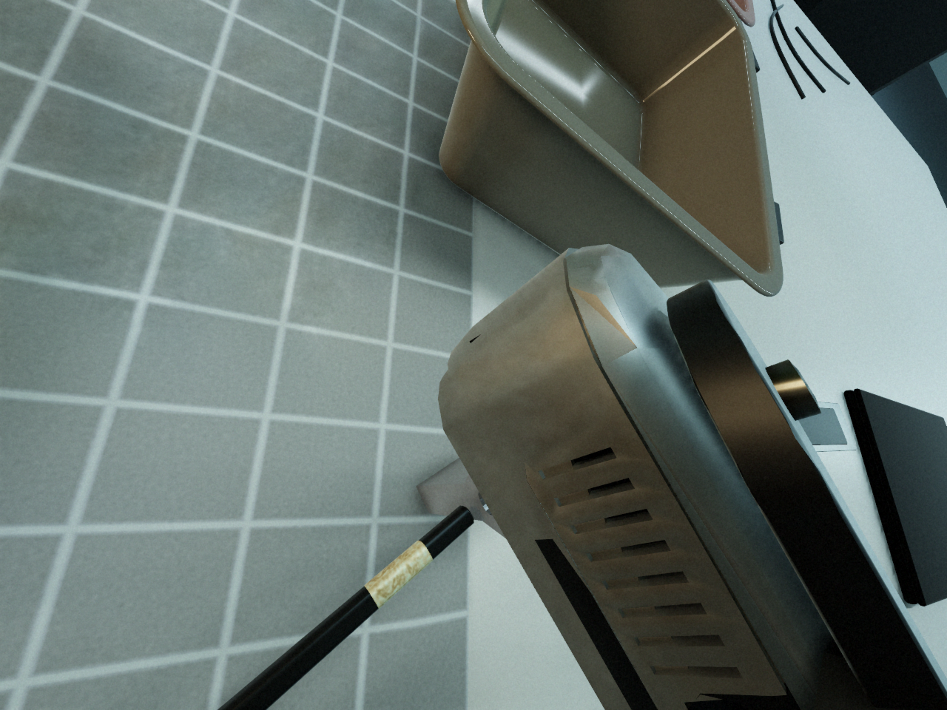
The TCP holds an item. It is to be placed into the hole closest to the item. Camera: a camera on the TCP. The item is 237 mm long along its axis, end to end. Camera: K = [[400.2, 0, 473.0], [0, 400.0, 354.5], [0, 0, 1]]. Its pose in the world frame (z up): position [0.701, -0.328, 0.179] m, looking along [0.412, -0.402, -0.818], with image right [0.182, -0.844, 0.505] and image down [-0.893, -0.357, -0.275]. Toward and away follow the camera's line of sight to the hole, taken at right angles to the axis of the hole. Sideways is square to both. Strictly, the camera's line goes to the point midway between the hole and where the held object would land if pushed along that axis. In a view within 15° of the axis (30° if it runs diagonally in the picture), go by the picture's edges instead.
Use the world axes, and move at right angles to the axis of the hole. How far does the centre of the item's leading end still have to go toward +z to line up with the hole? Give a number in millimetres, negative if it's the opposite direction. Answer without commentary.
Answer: 9

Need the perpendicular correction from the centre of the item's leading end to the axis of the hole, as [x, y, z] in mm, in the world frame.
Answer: [1.0, 1.0, 9.1]

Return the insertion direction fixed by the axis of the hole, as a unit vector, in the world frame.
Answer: [0.69, -0.73, 0.00]

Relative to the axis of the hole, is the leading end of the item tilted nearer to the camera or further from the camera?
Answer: nearer

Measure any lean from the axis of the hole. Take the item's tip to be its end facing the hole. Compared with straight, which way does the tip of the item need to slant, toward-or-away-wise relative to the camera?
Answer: Away from the camera

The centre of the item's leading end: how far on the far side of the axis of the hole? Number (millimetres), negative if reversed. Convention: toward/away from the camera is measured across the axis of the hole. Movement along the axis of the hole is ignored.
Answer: 9

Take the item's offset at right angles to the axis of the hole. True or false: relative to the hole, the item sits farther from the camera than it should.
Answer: True

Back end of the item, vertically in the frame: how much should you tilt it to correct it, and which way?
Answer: 3°, up

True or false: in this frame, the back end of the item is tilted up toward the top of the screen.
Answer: False

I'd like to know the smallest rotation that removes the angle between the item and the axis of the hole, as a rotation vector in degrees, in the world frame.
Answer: [3, 3, -5]
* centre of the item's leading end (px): (467, 513)
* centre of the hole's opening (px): (488, 503)
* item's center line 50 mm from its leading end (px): (339, 625)
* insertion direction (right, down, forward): [0.74, -0.35, 0.57]
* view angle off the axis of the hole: 64 degrees
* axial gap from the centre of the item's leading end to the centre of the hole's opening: 4 mm
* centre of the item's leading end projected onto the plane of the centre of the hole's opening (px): (476, 506)
